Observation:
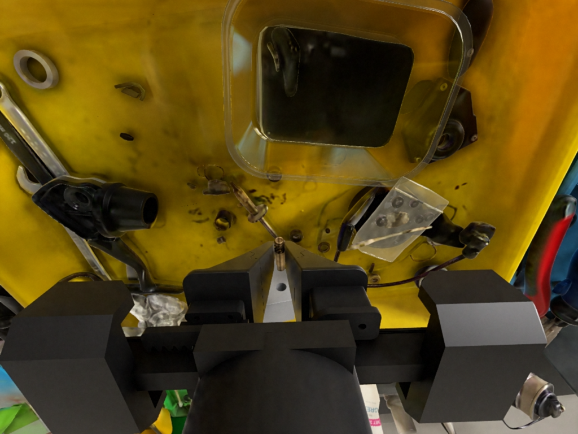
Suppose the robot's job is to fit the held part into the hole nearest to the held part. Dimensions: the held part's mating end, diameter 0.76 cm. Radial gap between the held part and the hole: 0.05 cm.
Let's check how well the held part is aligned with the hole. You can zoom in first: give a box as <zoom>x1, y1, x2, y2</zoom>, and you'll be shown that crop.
<zoom>230, 220, 330, 320</zoom>
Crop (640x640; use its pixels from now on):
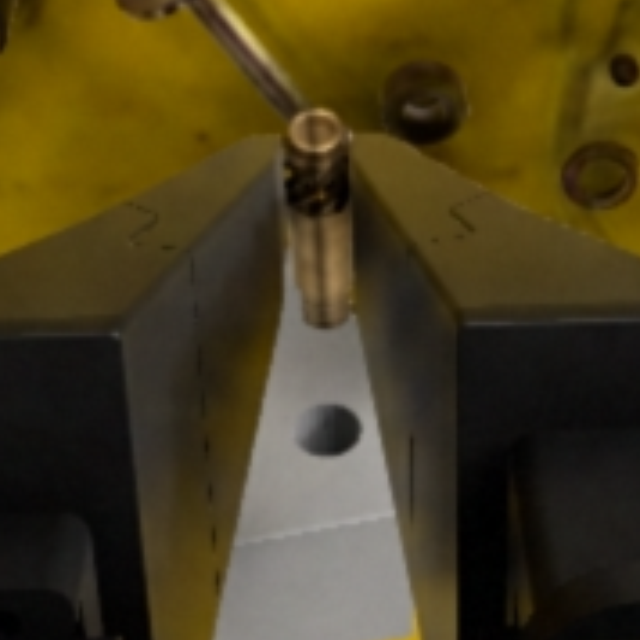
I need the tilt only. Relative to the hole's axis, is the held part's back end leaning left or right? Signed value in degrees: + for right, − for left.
-1
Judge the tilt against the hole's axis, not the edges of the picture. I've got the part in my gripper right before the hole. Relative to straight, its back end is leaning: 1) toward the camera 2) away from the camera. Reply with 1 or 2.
1
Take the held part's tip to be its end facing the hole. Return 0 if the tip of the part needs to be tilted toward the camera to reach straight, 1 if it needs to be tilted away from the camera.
0
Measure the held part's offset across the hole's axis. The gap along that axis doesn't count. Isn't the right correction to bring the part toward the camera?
Yes
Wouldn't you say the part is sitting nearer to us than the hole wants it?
No
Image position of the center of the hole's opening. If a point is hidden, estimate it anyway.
(327, 430)
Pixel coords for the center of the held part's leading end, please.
(325, 306)
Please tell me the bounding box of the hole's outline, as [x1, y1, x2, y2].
[292, 403, 362, 457]
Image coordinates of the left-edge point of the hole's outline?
(292, 431)
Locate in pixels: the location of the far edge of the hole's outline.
(326, 403)
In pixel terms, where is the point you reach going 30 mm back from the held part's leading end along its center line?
(316, 147)
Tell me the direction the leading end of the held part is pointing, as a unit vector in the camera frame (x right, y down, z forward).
[0.01, 0.72, 0.69]
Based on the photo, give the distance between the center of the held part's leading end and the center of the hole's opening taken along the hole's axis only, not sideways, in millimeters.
13 mm
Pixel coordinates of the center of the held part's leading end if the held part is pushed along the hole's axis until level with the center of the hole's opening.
(326, 381)
